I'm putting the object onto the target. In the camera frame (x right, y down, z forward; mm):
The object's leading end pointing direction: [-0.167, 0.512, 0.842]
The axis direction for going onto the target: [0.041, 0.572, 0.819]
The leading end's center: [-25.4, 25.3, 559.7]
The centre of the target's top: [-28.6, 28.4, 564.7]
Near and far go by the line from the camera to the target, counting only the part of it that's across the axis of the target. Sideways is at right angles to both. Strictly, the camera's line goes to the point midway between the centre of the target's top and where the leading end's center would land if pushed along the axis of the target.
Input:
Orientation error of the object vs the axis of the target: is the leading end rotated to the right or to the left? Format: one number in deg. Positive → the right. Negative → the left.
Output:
-11
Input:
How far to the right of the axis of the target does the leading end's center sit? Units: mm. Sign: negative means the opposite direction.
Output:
3
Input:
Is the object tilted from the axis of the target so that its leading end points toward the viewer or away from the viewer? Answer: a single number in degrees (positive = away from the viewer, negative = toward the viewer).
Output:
5
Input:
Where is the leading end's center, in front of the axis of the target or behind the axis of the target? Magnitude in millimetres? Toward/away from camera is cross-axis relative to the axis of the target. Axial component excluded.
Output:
in front, 1 mm
